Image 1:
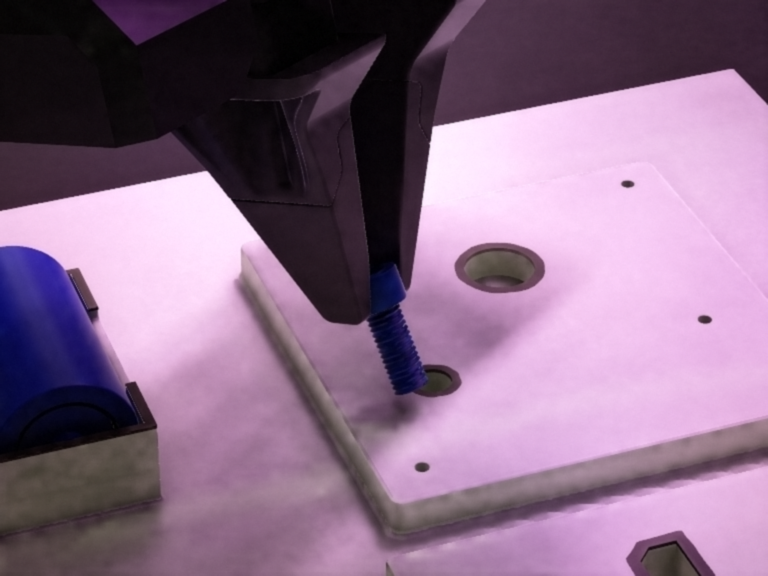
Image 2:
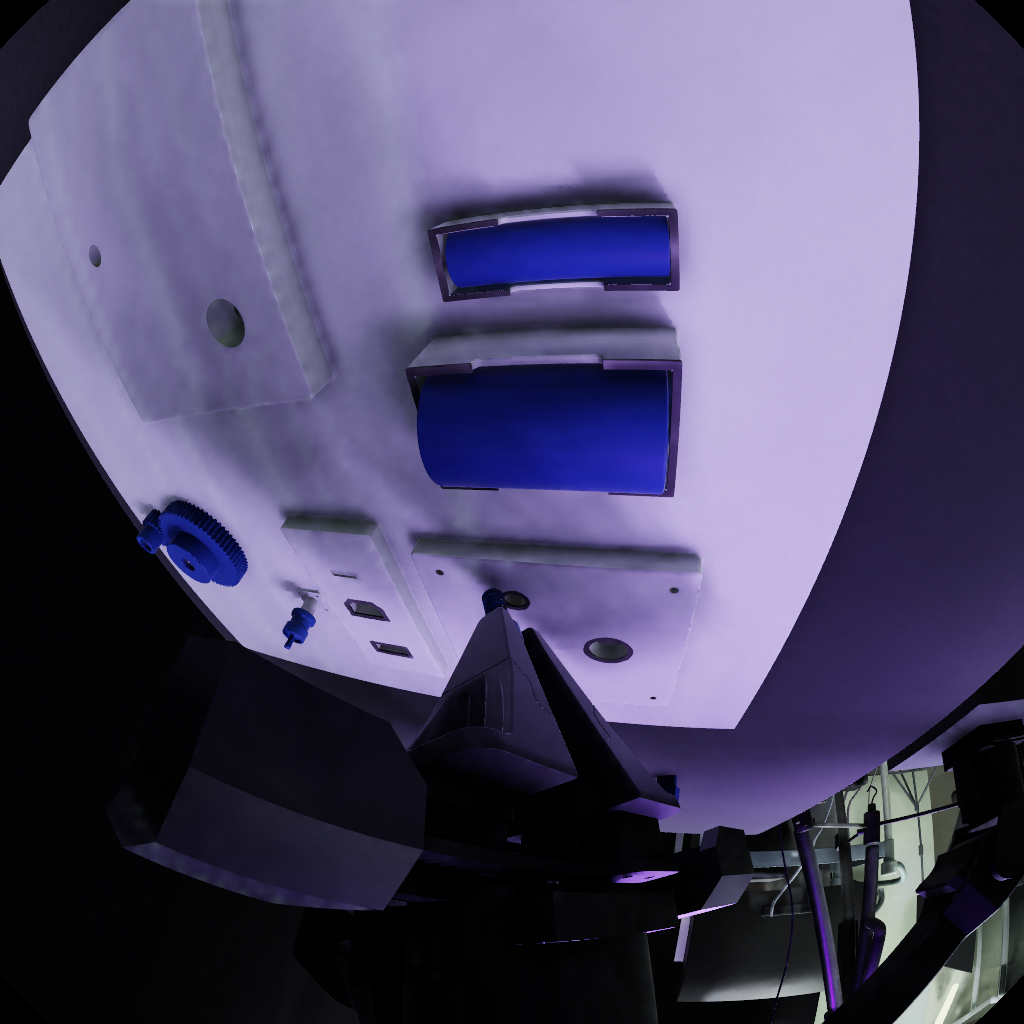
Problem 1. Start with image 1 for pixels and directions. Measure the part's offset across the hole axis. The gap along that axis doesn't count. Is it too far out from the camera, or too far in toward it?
Too far in toward the camera, 9.1 mm.

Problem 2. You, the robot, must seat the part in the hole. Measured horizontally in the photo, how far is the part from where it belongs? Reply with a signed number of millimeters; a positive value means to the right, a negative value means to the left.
-4.8 mm

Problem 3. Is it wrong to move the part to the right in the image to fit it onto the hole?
No

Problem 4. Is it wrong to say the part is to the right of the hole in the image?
Yes

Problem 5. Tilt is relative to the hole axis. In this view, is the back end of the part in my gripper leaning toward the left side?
Yes

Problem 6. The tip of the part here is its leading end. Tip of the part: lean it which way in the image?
Left

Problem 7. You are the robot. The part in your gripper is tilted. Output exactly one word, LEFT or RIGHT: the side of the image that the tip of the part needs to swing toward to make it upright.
LEFT

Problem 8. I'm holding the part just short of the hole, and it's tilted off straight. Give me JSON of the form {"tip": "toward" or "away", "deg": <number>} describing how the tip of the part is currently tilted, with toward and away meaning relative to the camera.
{"tip": "toward", "deg": 21}

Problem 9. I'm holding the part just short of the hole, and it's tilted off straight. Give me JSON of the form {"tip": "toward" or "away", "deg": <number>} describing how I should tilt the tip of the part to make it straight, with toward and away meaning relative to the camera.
{"tip": "away", "deg": 21}

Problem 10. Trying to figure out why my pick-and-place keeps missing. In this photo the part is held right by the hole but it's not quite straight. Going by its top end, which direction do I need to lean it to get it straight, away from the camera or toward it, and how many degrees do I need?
Toward the camera, 21°
